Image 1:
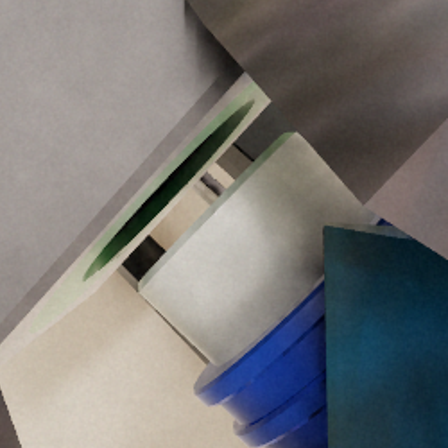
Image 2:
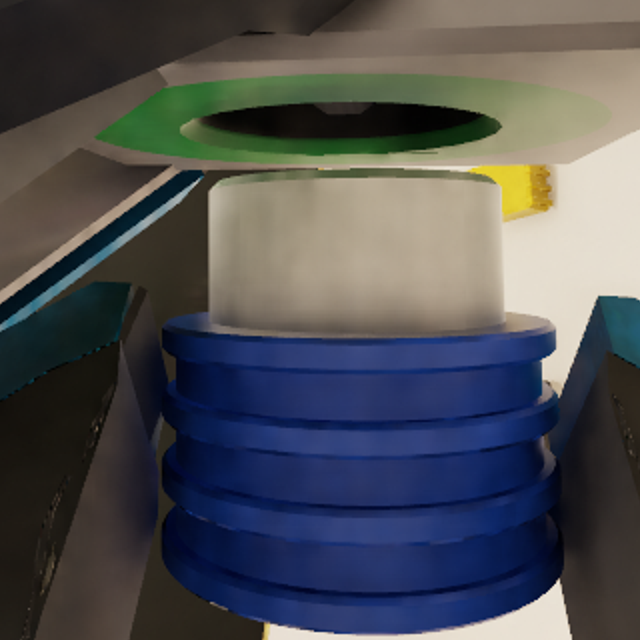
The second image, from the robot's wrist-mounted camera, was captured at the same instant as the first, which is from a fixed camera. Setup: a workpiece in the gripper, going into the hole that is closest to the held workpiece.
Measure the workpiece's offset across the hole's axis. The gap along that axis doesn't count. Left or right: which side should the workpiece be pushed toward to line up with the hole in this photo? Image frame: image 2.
left
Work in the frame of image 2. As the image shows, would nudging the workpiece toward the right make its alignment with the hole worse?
Yes
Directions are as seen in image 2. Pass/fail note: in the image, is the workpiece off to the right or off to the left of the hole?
Off to the right
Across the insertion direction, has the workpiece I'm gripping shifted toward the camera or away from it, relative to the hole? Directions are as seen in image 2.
It has shifted toward the camera.
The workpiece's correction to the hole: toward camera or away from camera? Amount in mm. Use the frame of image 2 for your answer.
Away from camera, 2 mm.
